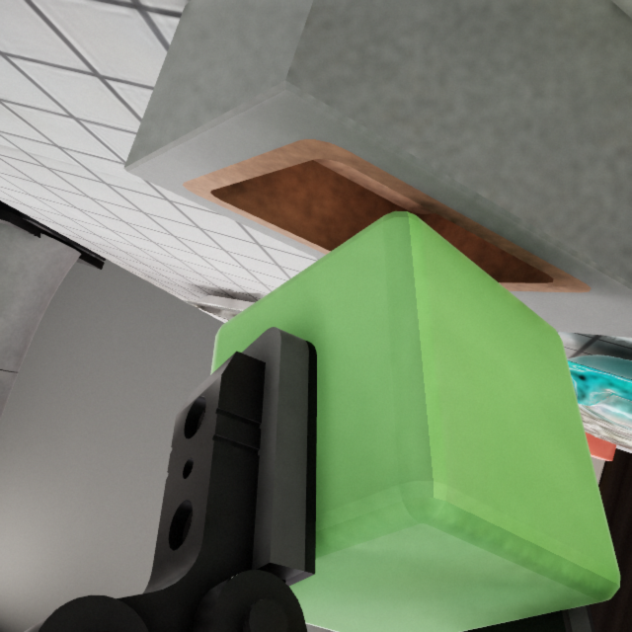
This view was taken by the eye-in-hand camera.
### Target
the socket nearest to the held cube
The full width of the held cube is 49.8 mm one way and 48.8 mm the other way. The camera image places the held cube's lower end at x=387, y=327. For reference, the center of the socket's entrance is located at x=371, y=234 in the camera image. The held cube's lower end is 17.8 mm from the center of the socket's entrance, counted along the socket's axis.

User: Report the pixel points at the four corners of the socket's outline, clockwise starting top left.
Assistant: x=204, y=192, x=328, y=154, x=563, y=283, x=395, y=281

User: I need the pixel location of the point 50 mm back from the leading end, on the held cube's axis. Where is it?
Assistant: x=403, y=590

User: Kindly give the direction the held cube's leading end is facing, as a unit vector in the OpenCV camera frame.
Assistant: [0.02, -0.79, 0.61]

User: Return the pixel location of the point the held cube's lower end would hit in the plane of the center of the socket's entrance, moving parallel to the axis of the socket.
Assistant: x=414, y=242

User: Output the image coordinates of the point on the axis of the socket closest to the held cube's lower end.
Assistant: x=344, y=316

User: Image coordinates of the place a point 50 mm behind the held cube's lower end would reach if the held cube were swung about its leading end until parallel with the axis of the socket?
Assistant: x=307, y=580

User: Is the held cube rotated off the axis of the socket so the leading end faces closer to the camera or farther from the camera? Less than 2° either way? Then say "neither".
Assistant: Farther

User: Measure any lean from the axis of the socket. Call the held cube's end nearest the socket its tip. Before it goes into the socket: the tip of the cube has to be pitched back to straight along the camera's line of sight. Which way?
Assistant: Toward the lens

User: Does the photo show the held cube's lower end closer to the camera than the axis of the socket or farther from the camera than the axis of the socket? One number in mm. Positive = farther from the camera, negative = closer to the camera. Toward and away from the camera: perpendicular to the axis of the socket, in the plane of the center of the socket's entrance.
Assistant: -4.4

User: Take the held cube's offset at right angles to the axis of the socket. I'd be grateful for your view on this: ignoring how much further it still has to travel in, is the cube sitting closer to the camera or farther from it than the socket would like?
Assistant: closer

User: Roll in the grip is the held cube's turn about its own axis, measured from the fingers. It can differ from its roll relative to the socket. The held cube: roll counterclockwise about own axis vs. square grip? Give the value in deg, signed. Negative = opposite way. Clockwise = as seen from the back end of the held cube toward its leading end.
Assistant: -9

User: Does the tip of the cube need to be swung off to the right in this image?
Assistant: Yes.

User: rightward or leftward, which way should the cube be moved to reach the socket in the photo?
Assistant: leftward

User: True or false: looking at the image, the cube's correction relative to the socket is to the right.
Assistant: False

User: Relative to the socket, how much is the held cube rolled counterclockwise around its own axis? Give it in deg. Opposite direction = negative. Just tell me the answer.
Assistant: -8

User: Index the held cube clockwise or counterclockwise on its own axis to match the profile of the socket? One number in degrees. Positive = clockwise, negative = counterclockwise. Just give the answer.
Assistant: -8
